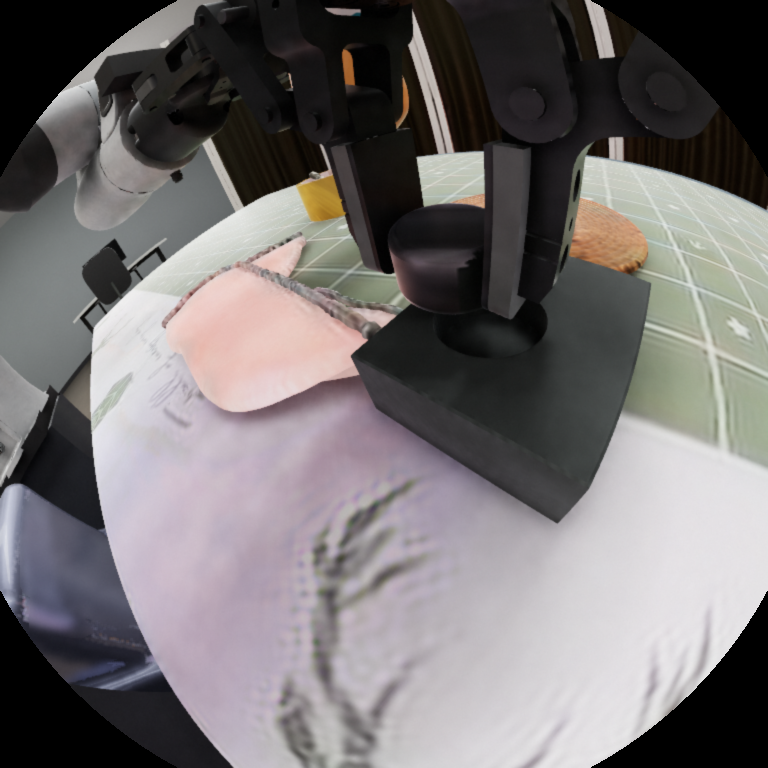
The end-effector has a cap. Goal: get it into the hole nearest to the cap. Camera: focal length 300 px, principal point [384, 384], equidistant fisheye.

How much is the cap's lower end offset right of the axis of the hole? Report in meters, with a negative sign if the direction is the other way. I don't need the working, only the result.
-0.0091
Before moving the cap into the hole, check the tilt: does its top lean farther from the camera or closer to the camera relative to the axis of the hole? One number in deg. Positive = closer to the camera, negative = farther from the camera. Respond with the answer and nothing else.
8
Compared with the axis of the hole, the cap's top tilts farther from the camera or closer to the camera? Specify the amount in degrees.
8° closer
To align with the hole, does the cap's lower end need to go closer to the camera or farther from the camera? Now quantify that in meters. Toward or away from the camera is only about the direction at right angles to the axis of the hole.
0.0082 m closer
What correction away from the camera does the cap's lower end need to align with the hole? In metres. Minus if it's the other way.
-0.0082
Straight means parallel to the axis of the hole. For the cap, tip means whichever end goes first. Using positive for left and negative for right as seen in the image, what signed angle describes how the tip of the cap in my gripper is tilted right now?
5°
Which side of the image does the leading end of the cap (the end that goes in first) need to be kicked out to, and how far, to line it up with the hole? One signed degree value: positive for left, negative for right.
-5°
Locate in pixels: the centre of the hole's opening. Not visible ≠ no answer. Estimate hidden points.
[489, 316]
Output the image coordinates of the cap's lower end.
[452, 280]
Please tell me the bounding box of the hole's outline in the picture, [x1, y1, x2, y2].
[432, 285, 547, 358]
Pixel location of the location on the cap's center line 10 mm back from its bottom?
[450, 250]
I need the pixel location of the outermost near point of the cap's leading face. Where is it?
[453, 318]
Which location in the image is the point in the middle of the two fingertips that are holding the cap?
[449, 252]
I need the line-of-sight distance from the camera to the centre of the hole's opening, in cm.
8.2 cm
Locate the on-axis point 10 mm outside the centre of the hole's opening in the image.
[487, 284]
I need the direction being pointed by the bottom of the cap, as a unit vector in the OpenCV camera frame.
[0.21, 0.54, 0.82]
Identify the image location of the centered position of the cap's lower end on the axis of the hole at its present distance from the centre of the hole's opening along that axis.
[488, 293]
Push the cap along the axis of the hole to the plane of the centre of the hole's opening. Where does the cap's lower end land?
[455, 301]
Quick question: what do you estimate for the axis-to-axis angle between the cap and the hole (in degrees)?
9
